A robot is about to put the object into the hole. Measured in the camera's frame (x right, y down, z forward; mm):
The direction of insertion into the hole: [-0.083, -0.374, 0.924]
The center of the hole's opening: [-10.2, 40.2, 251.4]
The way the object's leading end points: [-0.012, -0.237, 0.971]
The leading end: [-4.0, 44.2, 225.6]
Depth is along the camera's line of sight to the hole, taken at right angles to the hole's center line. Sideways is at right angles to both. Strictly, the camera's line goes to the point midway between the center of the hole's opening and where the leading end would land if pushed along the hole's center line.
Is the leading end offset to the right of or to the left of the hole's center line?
right
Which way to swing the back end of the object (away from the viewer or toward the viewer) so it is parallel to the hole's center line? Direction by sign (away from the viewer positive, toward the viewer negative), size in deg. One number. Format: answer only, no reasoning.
9
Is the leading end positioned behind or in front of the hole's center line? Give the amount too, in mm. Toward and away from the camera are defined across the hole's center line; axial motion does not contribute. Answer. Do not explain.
in front, 5.7 mm
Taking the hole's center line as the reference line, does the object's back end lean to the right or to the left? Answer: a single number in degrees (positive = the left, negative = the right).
3
